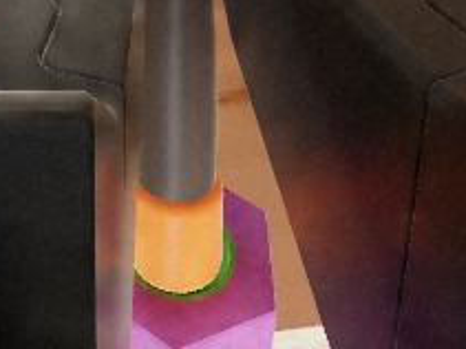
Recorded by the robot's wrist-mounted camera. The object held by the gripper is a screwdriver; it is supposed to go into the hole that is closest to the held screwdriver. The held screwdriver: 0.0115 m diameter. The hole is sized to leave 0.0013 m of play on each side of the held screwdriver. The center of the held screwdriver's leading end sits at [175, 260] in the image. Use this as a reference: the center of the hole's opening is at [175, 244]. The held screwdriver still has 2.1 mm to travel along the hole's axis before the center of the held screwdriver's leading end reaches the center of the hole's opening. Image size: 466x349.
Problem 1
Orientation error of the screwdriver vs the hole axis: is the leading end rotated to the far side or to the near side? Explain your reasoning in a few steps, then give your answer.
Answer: If it were straight, the screwdriver would be seen about 40° from end-on
It's seen about 47° from end-on
Its rear end leans 47 - 40 = 7° to the far side, so its leading end points to the near side
So: Near side
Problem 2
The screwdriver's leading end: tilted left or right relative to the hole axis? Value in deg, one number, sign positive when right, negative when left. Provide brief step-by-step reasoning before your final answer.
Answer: Leading end at [175, 260]
30 mm back along its center line: [176, 45]
If it were straight, that would be at [196, 68]
The difference has a component of 22.9 px left
At about 8.74 px/mm, that's 22.9 / 8.74 = 2.6 mm
Its rear end leans asin(2.6 / 30) = 5° that way, so its leading end points right
So: 5
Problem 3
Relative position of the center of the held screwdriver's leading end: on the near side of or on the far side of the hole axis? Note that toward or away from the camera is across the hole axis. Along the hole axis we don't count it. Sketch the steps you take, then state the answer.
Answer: Leading end at [175, 260], hole at [175, 244]
Gap along the axis ≈ 2.1 mm
Pushed straight in, it lands at [173, 272]
Its miss has a component of 28.4 px to the near side
Scale that way ≈ 6.88 px/mm
Offset = 28.4 / 6.88 = 4.1 mm
So: Near side
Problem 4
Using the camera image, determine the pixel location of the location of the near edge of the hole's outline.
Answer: [169, 293]
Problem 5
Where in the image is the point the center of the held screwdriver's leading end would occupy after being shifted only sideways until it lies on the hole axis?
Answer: [176, 232]
